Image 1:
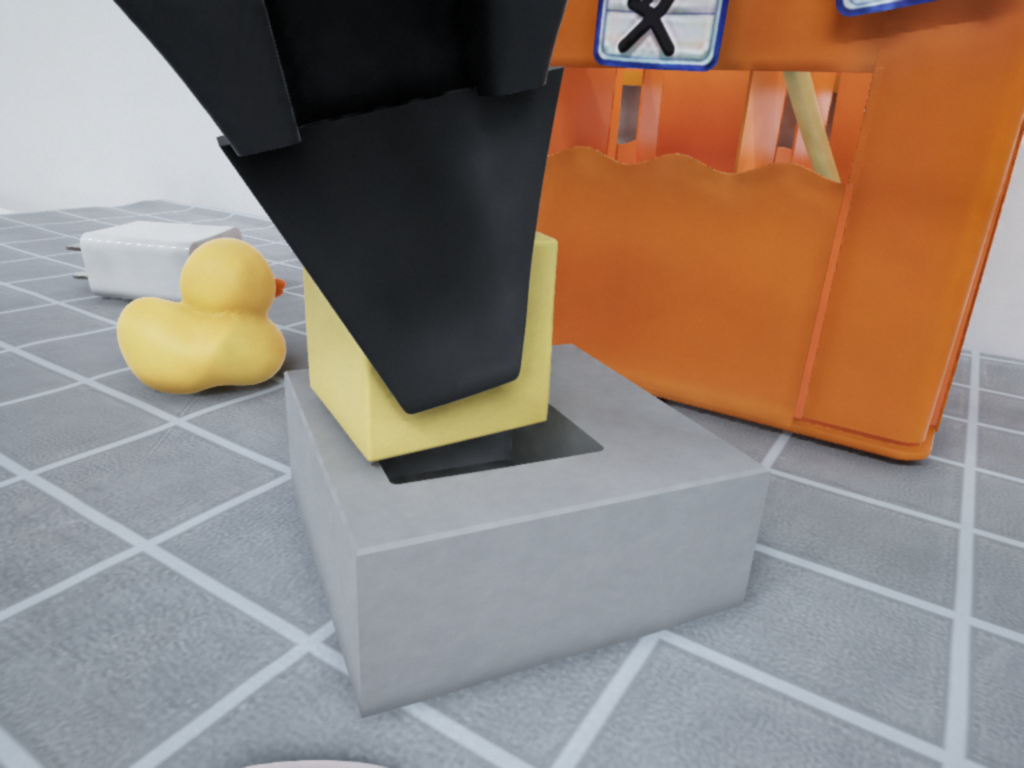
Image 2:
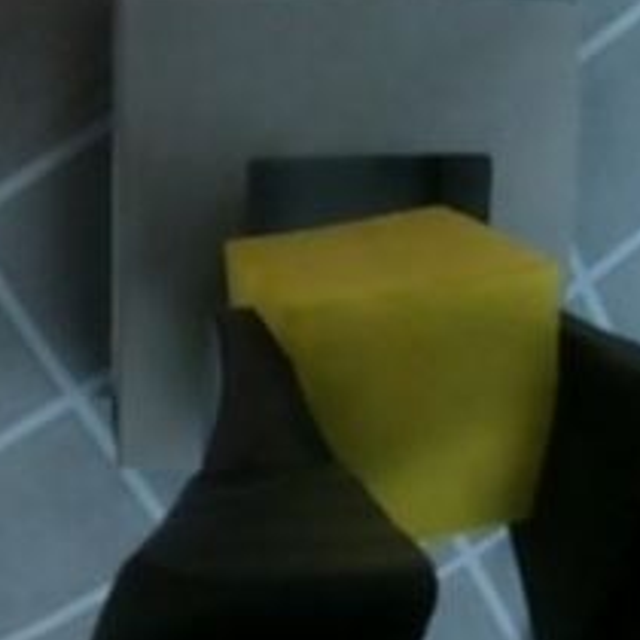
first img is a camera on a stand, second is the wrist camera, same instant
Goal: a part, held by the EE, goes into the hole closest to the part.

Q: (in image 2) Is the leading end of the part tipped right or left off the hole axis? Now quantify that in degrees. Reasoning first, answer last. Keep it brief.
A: Leading end at (342, 334)
30 mm back along its center line: (413, 407)
If it were straight, that would be at (406, 402)
The difference has a component of 7.5 px right
At about 7.74 px/mm, that's 7.5 / 7.74 = 1.0 mm
Its rear end leans asin(1.0 / 30) = 2° that way, so its leading end points left
Final answer: Left, 2°

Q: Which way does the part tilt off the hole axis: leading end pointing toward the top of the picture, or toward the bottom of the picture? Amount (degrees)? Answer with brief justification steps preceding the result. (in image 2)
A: Leading end at (342, 334)
30 mm back along its center line: (413, 407)
If it were straight, that would be at (406, 402)
The difference has a component of 5.2 px toward the bottom of the picture
At about 7.83 px/mm, that's 5.2 / 7.83 = 0.7 mm
Its rear end leans asin(0.7 / 30) = 1° that way, so its leading end points toward the top of the picture
Final answer: Up, 1°

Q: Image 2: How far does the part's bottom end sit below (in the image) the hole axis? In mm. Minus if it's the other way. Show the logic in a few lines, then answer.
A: Leading end at (342, 334), hole at (368, 284)
Gap along the axis ≈ 2.5 mm
Pushed straight in, it lands at (338, 330)
Its miss has a component of 44.7 px toward the bottom of the picture
Scale that way ≈ 6.4 px/mm
Offset = 44.7 / 6.4 = 7.0 mm
Final answer: 7.0

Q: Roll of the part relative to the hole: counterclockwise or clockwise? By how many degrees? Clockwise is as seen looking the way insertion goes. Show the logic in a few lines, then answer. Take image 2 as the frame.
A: Across its leading end, its midline runs from (231, 351) to (446, 317)
Matched to the hole, that would run from (231, 338) to (445, 329)
So it's rolled about 7° counterclockwise
Final answer: Counterclockwise, 7°
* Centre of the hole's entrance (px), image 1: (466, 421)
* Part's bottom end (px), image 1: (424, 404)
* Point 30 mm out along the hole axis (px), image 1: (470, 268)
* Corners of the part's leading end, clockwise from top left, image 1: (309, 388), (465, 360), (548, 422), (368, 465)
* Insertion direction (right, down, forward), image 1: [-0.05, 0.93, 0.37]
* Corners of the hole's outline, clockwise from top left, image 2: (245, 152), (493, 153), (474, 402), (237, 413)
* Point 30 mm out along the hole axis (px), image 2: (438, 339)
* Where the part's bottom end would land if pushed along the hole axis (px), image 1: (424, 416)
